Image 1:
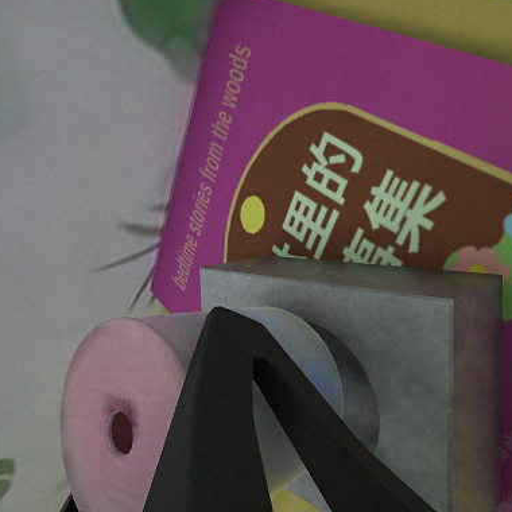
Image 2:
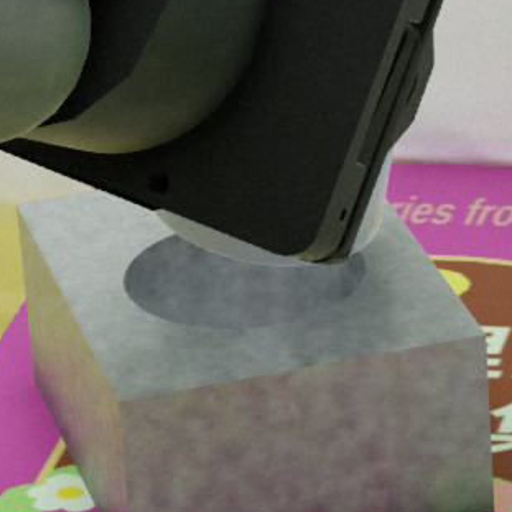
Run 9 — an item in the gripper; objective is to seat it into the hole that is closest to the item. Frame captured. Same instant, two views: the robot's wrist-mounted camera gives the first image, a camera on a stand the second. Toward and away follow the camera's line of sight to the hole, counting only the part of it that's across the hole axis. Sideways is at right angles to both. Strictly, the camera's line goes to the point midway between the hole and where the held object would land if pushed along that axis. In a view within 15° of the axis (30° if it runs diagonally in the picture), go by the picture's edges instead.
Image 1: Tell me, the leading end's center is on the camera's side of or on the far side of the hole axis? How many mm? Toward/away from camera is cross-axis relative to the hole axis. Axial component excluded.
0 mm
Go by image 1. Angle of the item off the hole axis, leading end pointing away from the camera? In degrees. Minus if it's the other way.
12.4
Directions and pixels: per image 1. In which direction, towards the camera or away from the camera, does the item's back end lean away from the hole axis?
Towards
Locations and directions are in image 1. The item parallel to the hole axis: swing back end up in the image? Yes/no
No
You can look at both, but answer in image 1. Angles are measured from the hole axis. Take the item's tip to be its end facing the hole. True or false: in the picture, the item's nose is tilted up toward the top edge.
False
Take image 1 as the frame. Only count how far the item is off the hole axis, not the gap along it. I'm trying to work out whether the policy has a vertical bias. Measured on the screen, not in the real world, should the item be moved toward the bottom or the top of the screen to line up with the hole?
Bottom
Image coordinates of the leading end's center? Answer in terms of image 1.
(270, 386)
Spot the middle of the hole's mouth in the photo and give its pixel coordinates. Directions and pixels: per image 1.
(306, 396)
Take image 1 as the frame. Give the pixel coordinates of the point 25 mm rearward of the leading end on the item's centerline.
(216, 403)
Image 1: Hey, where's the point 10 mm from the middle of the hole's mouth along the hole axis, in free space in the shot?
(286, 407)
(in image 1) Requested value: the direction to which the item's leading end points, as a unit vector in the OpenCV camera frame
[0.63, 0.09, 0.77]
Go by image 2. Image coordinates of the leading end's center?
(261, 206)
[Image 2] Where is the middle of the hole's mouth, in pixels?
(244, 272)
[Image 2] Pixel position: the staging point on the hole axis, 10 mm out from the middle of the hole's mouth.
(241, 228)
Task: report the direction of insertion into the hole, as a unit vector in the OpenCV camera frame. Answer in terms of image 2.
[0.09, 0.91, 0.41]
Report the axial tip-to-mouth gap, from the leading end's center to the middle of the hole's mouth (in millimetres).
12
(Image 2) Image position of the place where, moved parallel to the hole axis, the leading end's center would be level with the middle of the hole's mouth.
(265, 258)
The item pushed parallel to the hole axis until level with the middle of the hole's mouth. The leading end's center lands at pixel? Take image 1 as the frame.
(294, 375)
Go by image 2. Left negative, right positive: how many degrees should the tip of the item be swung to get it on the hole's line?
12.2°
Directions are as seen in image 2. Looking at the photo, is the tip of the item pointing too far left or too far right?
It's pointing too far left.
